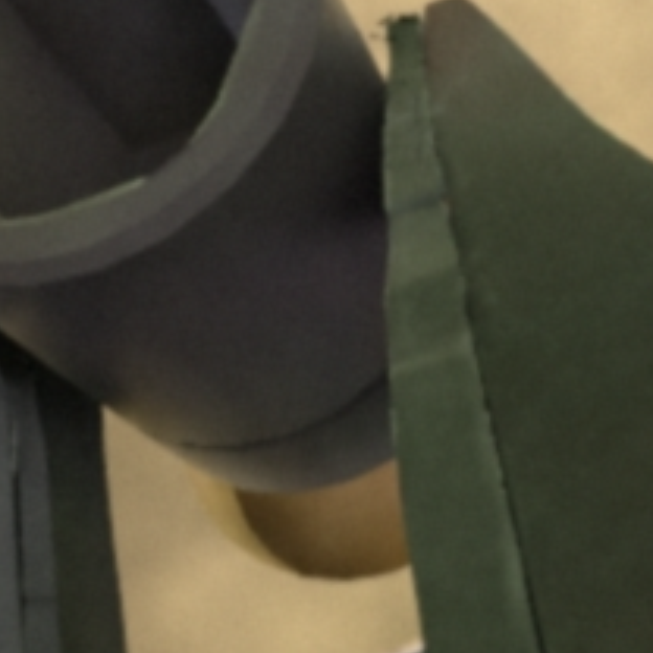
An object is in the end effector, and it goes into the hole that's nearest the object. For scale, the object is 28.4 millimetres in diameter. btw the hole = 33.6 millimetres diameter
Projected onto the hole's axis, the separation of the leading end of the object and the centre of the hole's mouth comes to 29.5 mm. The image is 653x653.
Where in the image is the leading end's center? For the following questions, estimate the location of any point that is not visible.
[305, 324]

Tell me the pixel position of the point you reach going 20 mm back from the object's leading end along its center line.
[201, 205]

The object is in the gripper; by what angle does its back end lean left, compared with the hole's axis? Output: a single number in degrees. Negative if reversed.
10

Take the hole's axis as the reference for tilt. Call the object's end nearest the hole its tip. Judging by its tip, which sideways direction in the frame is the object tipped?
Right

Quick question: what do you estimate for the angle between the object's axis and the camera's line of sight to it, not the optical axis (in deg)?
31

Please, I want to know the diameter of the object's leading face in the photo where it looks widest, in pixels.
365

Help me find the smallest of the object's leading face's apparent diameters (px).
307

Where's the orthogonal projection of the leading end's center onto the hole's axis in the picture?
[288, 348]

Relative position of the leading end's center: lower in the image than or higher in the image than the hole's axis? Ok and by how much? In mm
2 mm higher

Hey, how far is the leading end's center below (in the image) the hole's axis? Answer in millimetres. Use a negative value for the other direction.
-2

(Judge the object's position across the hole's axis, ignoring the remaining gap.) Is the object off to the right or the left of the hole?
It's off to the right.

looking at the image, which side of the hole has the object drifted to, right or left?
right

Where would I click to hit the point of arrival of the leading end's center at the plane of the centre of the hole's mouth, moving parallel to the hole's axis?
[355, 400]

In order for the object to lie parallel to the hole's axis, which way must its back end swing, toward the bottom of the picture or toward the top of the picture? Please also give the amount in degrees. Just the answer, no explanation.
8 degrees down

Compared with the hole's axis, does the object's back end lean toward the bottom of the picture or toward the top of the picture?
up
